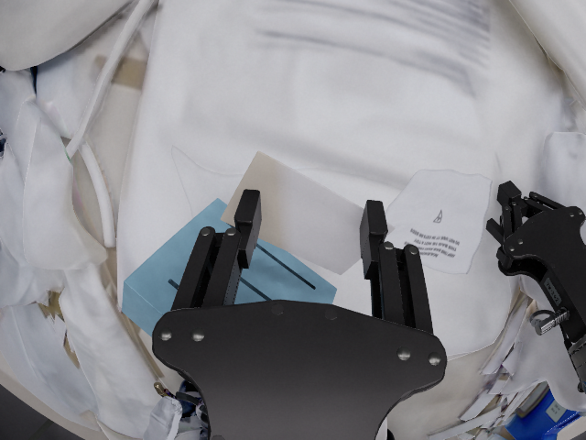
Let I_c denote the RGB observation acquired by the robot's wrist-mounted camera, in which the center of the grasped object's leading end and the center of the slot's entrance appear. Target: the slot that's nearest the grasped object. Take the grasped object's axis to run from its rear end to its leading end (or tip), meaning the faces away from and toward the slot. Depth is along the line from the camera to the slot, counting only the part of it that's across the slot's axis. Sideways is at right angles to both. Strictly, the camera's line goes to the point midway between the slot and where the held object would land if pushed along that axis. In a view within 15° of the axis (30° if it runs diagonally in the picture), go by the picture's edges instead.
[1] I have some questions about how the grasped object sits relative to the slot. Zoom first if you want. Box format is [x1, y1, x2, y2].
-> [160, 170, 380, 390]
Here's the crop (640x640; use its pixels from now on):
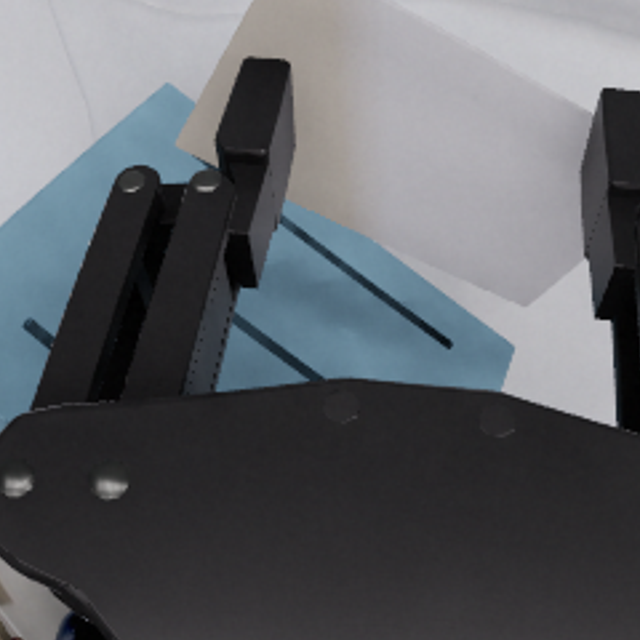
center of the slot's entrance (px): [263, 339]
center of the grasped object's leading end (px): [361, 232]
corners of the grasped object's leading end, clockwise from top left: [177, 143], [524, 303], [524, 308], [175, 148]
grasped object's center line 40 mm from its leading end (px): [487, 86]
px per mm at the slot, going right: 4.9
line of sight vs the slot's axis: 37 degrees
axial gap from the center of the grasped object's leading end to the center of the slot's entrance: 34.4 mm
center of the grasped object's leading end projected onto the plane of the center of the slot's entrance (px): [281, 322]
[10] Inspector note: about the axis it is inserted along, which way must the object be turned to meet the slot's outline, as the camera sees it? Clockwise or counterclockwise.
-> clockwise
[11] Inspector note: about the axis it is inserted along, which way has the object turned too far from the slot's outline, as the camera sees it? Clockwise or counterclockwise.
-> counterclockwise
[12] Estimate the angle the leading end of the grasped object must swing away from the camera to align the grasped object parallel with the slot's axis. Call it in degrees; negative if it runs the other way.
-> -1
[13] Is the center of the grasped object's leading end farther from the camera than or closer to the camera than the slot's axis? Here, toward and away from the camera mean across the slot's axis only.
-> farther
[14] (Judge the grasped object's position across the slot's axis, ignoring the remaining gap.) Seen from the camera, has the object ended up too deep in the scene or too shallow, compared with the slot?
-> Too deep
